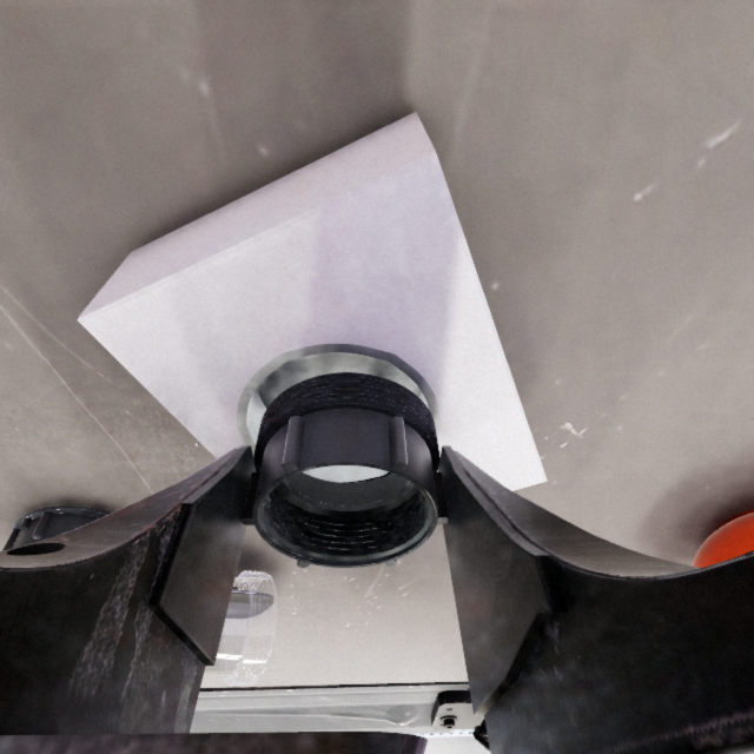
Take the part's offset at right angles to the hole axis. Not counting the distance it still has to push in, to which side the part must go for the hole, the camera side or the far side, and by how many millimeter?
To the camera side, 4.3 mm.
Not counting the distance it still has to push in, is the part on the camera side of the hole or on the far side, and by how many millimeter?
On the far side, 4.3 mm.
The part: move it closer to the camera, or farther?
Closer
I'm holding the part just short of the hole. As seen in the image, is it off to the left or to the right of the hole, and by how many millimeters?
To the right, 3.4 mm
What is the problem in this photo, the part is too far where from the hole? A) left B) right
B
